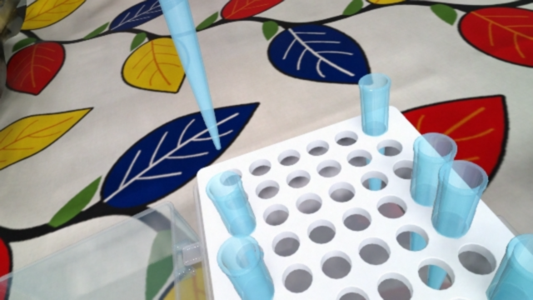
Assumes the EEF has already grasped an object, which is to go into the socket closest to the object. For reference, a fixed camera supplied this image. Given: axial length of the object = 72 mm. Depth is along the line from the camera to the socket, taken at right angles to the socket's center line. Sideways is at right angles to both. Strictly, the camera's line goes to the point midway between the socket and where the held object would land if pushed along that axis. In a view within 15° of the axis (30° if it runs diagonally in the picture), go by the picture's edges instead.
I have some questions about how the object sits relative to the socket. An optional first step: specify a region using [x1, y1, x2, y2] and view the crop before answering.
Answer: [130, 30, 300, 200]
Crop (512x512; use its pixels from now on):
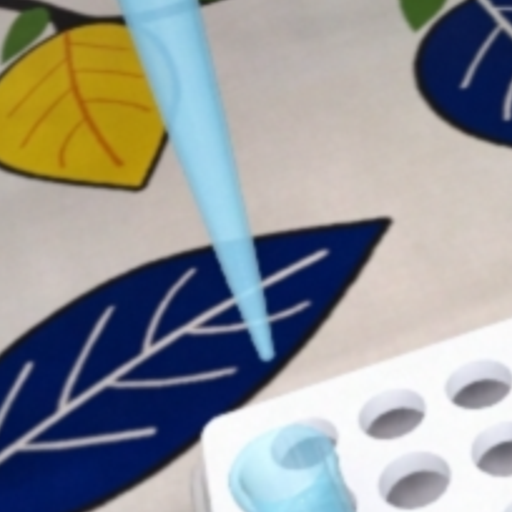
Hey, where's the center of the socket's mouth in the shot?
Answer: (303, 441)
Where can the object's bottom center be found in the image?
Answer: (267, 356)
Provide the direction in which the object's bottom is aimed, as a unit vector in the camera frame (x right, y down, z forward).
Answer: [0.17, 0.80, 0.58]
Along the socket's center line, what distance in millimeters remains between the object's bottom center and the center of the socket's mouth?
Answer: 12.6 mm
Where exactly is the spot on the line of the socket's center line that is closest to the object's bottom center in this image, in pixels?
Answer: (270, 365)
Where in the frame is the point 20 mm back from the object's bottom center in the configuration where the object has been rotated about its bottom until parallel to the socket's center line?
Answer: (203, 207)
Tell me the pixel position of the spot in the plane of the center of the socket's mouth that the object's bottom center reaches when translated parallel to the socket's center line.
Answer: (300, 432)
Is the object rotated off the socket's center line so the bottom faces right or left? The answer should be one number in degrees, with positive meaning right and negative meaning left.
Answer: -5
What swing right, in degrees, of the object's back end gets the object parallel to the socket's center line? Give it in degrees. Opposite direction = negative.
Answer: -5
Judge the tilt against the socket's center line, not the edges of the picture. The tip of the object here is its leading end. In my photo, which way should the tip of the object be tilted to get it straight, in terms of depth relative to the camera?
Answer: Away from the camera
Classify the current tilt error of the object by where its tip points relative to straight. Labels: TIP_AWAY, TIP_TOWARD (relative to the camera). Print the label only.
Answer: TIP_TOWARD
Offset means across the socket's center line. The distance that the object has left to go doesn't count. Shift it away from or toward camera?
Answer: Toward
